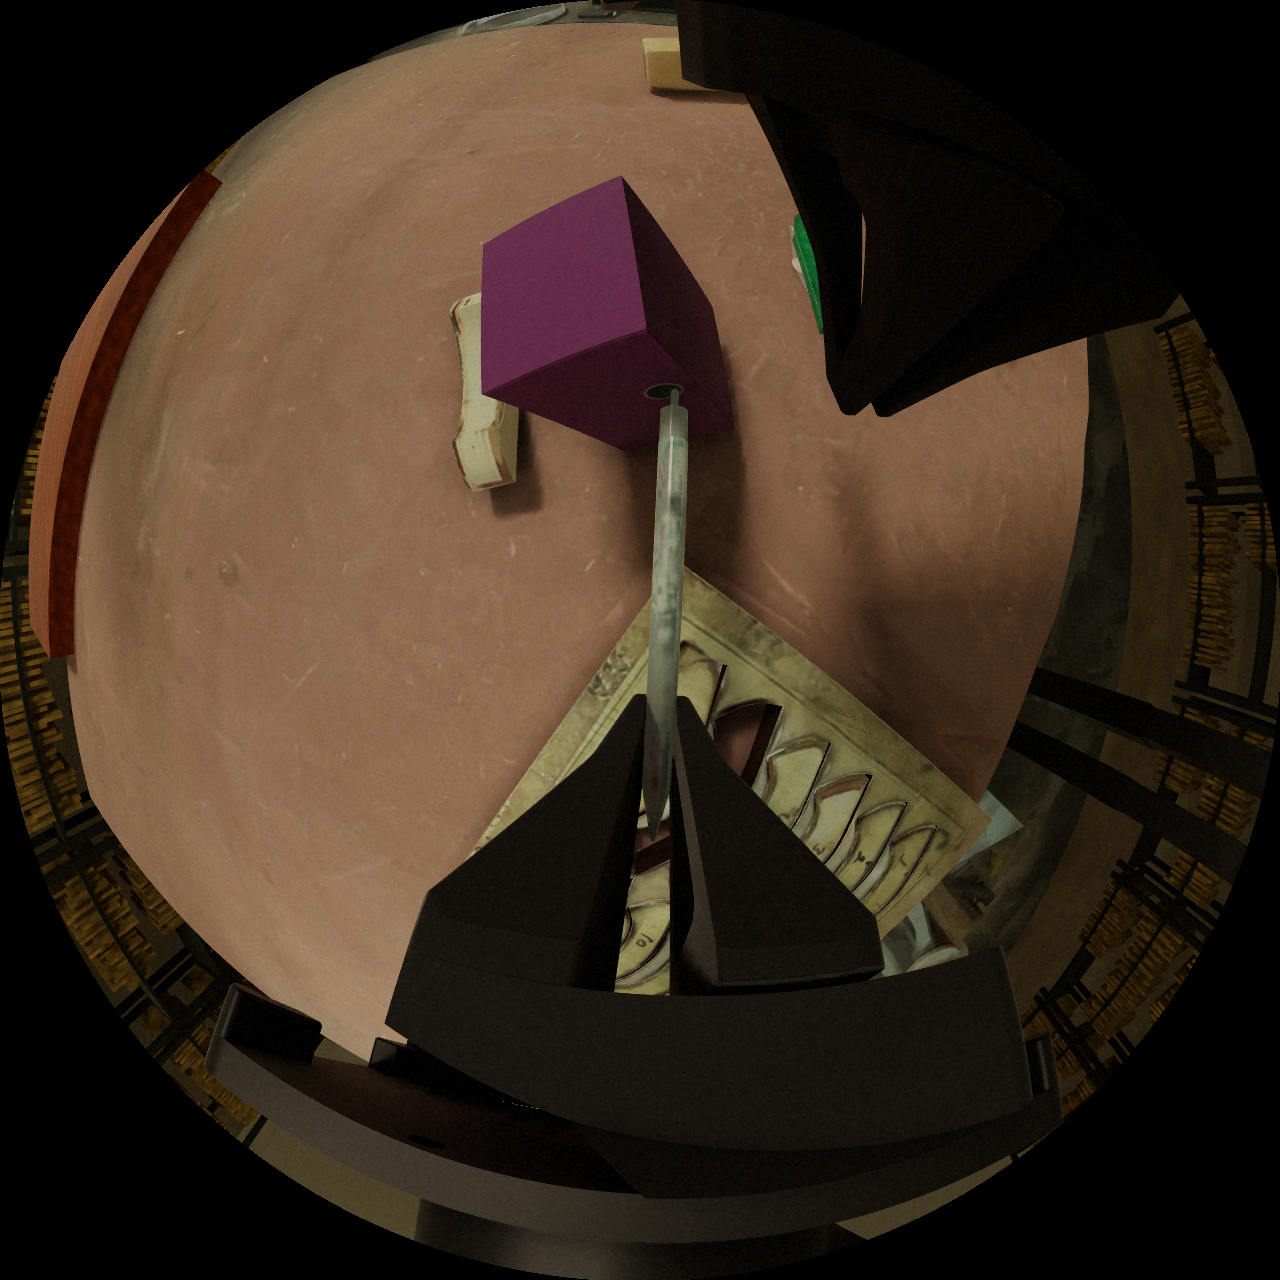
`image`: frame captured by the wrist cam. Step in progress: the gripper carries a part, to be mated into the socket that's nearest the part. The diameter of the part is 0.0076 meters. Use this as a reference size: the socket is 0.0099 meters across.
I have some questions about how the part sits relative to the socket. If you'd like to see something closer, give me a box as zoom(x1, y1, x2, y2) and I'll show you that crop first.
zoom(580, 320, 770, 510)
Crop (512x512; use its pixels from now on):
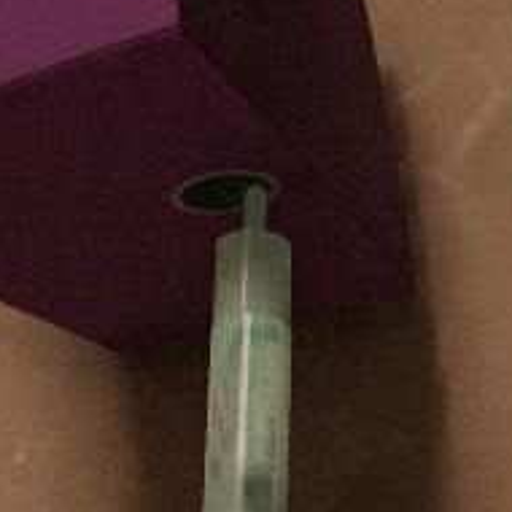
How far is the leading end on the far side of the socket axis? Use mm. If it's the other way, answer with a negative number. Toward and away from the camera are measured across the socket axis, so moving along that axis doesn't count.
-7.9
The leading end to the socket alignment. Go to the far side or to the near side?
Far side
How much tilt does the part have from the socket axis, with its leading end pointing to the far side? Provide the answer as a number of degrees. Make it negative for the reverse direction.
8
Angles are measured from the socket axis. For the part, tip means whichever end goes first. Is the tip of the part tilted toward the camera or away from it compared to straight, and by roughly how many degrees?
Away from the camera, 8°
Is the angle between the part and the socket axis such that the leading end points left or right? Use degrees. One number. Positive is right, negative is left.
8
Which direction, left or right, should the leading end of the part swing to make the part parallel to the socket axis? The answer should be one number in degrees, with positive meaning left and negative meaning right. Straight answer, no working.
8
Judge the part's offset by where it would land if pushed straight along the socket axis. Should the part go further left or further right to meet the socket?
left
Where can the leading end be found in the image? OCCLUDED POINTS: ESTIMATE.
[255, 186]
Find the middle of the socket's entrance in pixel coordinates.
[226, 193]
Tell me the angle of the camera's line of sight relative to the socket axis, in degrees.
66 degrees
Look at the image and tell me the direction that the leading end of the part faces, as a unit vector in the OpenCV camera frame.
[0.05, -1.00, -0.01]
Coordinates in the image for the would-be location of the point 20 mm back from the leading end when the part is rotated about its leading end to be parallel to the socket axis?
[281, 371]
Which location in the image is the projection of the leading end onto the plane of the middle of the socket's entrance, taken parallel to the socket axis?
[251, 159]
